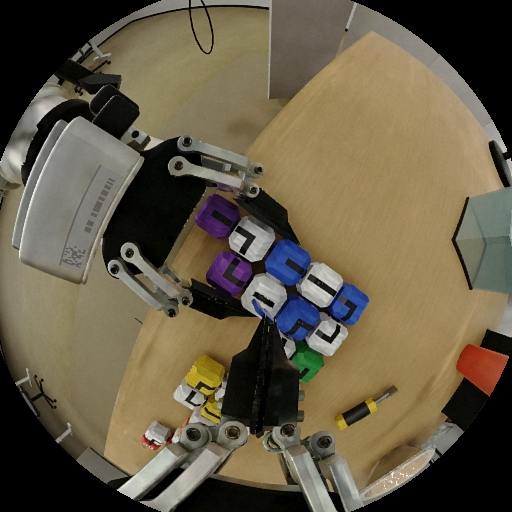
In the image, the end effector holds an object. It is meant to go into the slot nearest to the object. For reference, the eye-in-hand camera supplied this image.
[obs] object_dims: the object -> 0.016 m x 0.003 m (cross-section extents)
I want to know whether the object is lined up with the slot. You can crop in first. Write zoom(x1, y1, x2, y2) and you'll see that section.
zoom(230, 250, 330, 350)
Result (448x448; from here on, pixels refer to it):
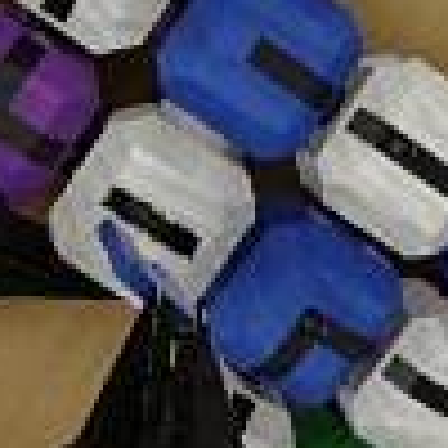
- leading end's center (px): (133, 249)
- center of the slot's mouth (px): (152, 223)
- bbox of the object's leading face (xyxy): [95, 213, 169, 284]
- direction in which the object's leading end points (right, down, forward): [-0.15, -0.08, 0.99]
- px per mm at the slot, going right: 6.3
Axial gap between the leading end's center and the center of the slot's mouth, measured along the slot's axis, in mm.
Hard to tell when looking along the axis: roughly 0 to 6 mm. A look from the side would help.
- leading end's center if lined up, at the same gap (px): (153, 228)
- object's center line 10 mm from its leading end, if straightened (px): (132, 267)
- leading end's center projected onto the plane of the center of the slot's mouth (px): (133, 244)
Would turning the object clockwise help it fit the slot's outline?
No.
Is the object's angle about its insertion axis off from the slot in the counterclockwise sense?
No.
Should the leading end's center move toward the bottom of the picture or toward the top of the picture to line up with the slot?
up
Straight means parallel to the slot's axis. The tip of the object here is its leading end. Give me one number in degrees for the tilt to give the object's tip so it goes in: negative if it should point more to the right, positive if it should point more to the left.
-10°
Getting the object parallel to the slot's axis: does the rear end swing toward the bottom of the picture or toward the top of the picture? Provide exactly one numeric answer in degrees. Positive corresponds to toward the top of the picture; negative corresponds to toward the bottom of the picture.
4
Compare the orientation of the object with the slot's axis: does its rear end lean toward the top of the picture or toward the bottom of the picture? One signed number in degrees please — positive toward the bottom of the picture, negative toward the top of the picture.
4
